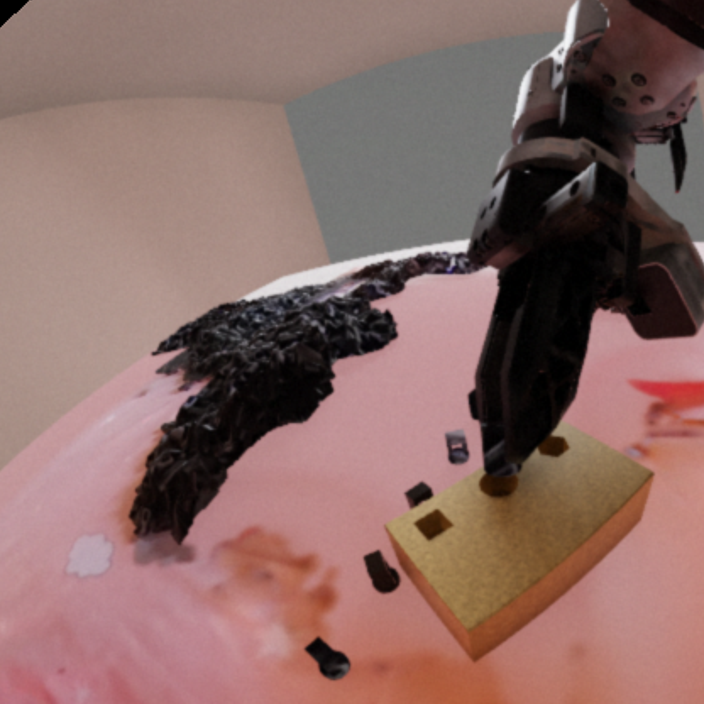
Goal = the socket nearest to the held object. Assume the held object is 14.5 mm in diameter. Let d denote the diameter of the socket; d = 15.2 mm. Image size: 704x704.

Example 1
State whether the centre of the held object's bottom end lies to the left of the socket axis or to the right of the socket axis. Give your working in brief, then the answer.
Bottom at (503, 475), socket at (498, 482)
Gap along the axis ≈ 2.7 mm
Pushed straight in, it lands at (503, 480)
Its miss has a component of 5.2 px right
Scale that way ≈ 2.57 px/mm
Offset = 5.2 / 2.57 = 2.0 mm
Answer: right
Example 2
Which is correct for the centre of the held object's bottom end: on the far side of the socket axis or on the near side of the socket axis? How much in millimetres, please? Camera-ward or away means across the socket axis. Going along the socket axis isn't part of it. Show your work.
Bottom at (503, 475), socket at (498, 482)
Gap along the axis ≈ 2.7 mm
Pushed straight in, it lands at (503, 480)
Its miss has a component of 2.1 px to the far side
Scale that way ≈ 1.83 px/mm
Offset = 2.1 / 1.83 = 1.1 mm
Answer: far side, 1.1 mm
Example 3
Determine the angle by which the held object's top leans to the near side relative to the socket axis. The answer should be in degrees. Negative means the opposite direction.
-28
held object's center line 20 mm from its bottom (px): (499, 423)
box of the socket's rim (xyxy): [479, 469, 518, 497]
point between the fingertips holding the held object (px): (501, 459)
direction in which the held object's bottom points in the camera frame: [0.12, 0.99, 0.08]
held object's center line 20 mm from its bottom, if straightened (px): (500, 433)
